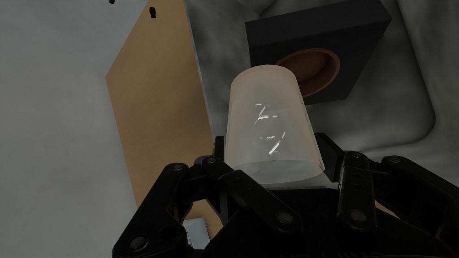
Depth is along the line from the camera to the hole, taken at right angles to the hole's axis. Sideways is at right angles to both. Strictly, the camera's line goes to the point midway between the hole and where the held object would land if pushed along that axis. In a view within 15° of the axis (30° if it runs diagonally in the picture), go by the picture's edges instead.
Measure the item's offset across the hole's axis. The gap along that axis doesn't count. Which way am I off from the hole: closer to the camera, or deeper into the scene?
Closer to the camera.

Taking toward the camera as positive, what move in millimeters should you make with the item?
-16.4 mm

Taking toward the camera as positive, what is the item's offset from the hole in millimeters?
16.4 mm

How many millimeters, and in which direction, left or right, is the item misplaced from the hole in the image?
35.1 mm, left

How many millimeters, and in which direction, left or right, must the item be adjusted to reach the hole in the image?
35.1 mm, right

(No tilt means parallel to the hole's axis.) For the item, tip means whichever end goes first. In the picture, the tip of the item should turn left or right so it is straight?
left
